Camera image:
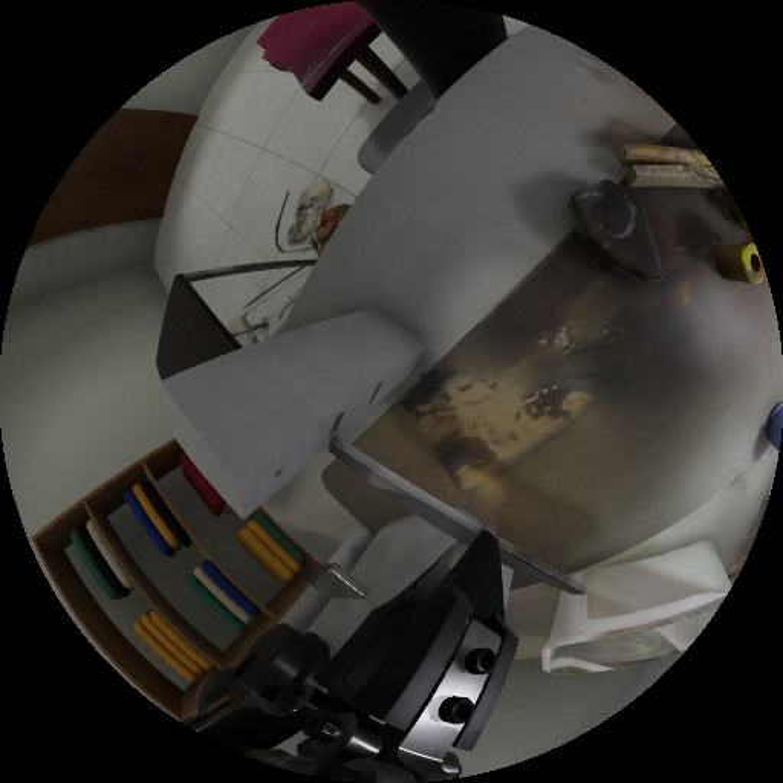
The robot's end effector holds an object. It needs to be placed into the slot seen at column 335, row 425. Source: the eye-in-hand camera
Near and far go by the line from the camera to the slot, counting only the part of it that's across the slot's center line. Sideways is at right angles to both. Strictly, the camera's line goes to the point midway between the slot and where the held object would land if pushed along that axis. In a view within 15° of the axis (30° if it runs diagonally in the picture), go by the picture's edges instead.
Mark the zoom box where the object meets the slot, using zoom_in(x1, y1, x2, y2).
zoom_in(290, 390, 450, 550)
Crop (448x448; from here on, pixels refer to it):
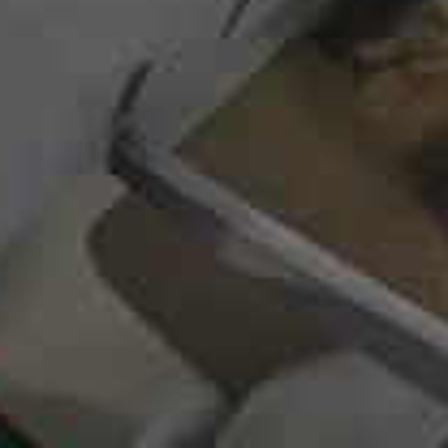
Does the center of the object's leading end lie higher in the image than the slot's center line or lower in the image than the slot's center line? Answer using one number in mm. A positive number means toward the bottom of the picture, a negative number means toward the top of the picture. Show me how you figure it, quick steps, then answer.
Leading end at (115, 145), slot at (127, 99)
Gap along the axis ≈ 0.0 mm
Pushed straight in, it lands at (115, 145)
Its miss has a component of 44.0 px toward the bottom of the picture
Scale that way ≈ 9.29 px/mm
Offset = 44.0 / 9.29 = 4.7 mm
Answer: 4.7
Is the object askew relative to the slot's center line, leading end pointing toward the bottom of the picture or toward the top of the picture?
Down
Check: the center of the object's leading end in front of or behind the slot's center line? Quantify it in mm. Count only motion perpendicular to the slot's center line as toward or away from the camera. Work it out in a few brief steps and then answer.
Leading end at (115, 145), slot at (127, 99)
Gap along the axis ≈ 0.0 mm
Pushed straight in, it lands at (115, 145)
Its miss has a component of 19.0 px away from the viewer
Scale that way ≈ 2.19 px/mm
Offset = 19.0 / 2.19 = 8.7 mm
Answer: Behind, 8.7 mm
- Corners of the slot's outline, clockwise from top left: (129, 73), (156, 52), (126, 121), (101, 142)
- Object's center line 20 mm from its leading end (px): (262, 250)
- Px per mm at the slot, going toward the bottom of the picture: 9.8
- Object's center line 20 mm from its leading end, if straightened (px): (259, 254)
